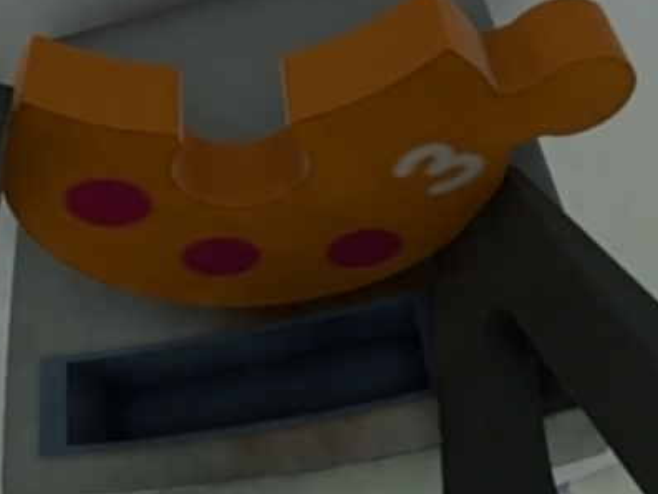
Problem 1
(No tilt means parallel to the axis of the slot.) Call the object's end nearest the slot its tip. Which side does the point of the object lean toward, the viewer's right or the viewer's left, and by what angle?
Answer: The viewer's right, 1.6°
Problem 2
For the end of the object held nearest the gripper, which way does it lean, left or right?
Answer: left
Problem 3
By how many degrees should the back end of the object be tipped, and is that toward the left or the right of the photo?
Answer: 1.6°, toward the right.
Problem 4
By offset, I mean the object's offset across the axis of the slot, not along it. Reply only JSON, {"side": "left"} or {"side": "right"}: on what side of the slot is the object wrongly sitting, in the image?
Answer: {"side": "right"}
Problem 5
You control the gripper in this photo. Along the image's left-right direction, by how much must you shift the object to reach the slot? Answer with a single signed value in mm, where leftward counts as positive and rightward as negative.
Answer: +10.9 mm
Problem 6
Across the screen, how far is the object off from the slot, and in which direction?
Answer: 10.9 mm to the right
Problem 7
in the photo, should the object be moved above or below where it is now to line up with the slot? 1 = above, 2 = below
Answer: 2
